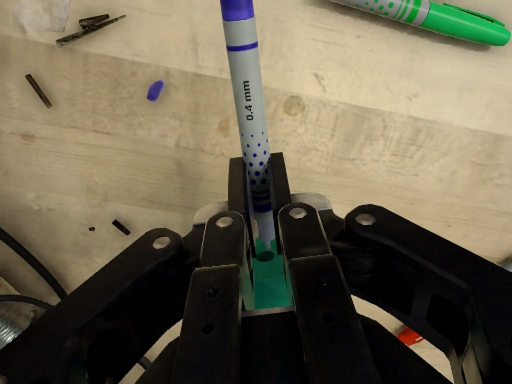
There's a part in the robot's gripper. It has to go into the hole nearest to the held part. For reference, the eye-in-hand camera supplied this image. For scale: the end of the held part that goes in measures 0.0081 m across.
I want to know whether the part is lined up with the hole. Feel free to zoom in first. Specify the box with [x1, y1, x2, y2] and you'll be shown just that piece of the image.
[230, 190, 330, 290]
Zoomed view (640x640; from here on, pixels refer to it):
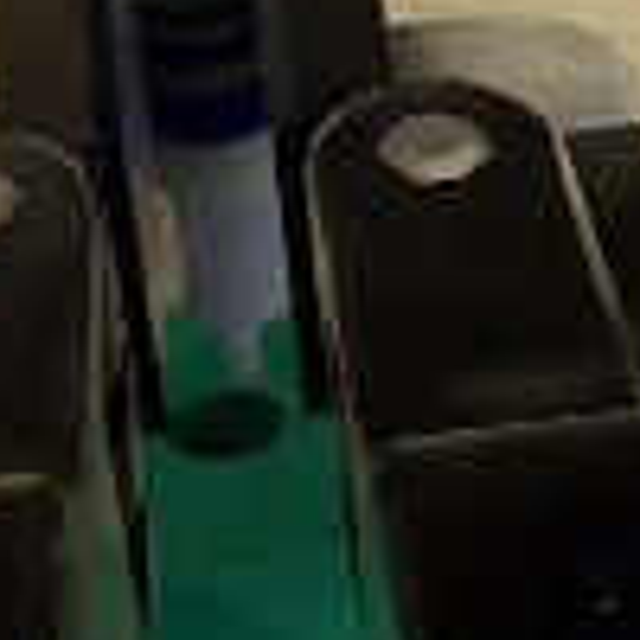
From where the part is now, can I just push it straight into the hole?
No. Tilt the part's tail end 8.4° away from the viewer, pivoting on its leading end. Move the part 2.0 mm to the left. Then push it straight in.
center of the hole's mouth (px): [224, 423]
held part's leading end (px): [247, 378]
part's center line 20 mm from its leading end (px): [219, 162]
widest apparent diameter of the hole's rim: 121 px
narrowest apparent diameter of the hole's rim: 70 px
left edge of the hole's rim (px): [164, 429]
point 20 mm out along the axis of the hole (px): [199, 188]
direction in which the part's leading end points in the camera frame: [0.11, 0.83, 0.54]
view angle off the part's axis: 47.6°
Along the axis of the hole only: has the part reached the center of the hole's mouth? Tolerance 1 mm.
no
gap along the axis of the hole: 3.7 mm
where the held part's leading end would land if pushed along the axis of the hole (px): [251, 421]
